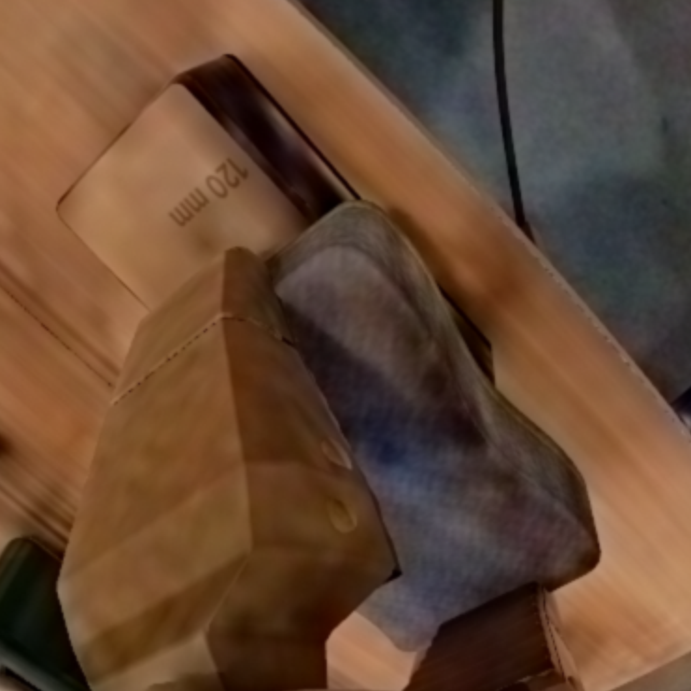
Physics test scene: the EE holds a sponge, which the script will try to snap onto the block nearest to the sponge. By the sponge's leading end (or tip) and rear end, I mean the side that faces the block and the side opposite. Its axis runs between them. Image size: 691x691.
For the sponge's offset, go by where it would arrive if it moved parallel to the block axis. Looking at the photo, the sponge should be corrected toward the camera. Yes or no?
Yes

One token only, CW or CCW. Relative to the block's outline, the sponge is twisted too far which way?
CW

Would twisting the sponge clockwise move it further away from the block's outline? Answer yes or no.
Yes

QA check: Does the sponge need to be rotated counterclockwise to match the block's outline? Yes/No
Yes

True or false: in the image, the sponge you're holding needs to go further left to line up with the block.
True

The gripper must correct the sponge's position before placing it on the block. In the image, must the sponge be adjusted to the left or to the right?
To the left
